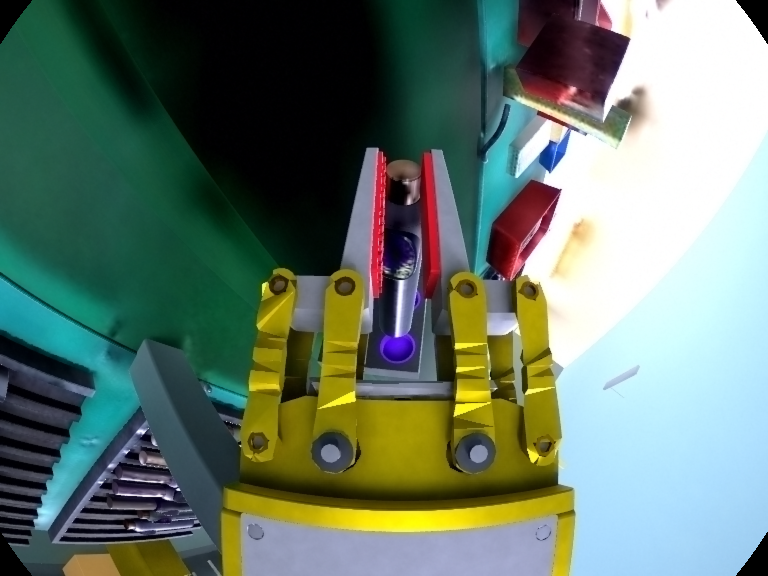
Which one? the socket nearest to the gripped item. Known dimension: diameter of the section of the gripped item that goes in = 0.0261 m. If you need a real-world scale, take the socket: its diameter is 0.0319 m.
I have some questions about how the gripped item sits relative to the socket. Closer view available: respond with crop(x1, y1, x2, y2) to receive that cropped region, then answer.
crop(330, 240, 500, 410)
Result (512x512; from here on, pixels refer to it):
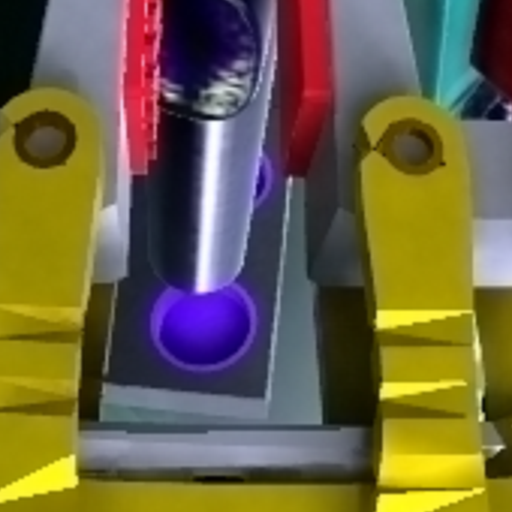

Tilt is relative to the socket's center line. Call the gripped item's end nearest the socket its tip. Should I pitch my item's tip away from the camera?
No.

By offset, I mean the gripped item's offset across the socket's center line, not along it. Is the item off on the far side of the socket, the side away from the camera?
No

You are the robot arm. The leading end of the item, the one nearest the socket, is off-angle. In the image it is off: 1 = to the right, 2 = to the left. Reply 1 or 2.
2

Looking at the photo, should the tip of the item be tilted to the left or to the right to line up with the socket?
To the right.
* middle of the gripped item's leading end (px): [196, 252]
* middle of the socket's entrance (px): [203, 321]
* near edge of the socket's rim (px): [211, 365]
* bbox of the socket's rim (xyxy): [156, 279, 250, 365]
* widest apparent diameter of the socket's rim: 94 px
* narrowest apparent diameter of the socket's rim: 86 px
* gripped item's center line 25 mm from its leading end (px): [199, 207]
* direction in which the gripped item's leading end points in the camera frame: [0.00, 0.54, 0.84]

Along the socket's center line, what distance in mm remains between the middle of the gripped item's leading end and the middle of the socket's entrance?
Hard to tell at this size: roughly 44 to 77 mm. A closer look would help.
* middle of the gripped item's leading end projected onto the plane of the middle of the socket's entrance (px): [211, 341]
